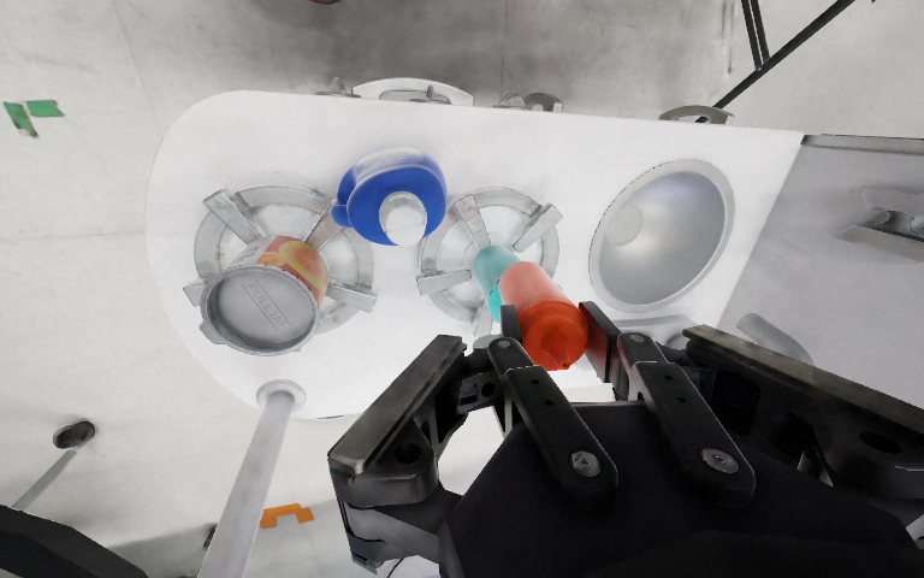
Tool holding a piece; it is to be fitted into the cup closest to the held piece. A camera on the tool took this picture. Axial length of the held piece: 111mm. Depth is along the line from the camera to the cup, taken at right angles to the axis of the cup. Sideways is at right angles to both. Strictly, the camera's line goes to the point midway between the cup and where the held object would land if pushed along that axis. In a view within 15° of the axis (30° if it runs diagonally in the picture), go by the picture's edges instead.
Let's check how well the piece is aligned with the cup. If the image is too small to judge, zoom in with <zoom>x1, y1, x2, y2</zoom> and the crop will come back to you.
<zoom>370, 160, 670, 460</zoom>
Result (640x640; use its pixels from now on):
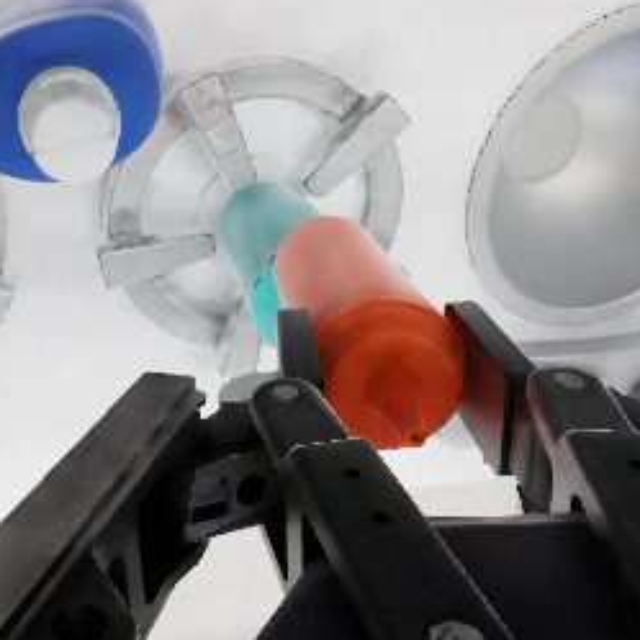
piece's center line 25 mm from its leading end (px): (339, 291)
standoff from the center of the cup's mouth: 7.6 mm
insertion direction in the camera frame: [-0.21, -0.45, 0.87]
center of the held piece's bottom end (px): (326, 267)
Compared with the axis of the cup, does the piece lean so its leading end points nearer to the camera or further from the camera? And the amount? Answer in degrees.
17 degrees further
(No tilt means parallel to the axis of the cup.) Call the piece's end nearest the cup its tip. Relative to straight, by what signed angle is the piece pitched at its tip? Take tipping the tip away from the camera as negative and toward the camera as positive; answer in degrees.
-17°
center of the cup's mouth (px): (317, 297)
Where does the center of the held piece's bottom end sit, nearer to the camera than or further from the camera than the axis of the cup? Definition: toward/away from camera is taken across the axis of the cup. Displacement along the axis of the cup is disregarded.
nearer
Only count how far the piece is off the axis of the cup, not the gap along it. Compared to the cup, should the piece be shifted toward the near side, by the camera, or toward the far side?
Toward the far side, 12.5 mm.
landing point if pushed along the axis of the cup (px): (318, 257)
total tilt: 17 degrees
